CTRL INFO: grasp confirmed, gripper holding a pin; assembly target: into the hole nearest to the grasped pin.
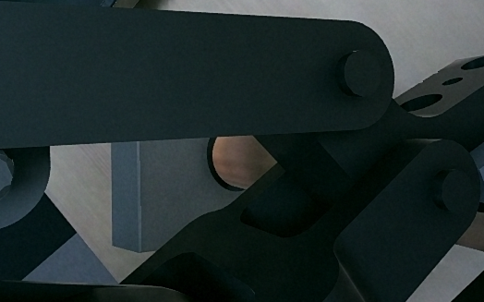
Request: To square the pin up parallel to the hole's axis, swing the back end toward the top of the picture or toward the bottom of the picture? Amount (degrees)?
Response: up, 6°

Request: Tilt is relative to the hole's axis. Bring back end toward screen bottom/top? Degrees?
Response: Toward screen top, 6°

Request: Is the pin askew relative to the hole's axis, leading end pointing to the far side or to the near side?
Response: far side

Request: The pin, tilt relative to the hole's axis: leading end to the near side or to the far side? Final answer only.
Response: far side

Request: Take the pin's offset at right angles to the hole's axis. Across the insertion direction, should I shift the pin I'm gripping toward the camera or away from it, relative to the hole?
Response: I should shift it away from the camera.
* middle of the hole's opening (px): [236, 155]
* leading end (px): [239, 154]
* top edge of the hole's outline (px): [232, 120]
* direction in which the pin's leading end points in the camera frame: [-0.33, 0.03, 0.94]
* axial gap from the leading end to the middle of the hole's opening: 5 mm
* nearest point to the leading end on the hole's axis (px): [242, 154]
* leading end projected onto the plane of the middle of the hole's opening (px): [232, 155]
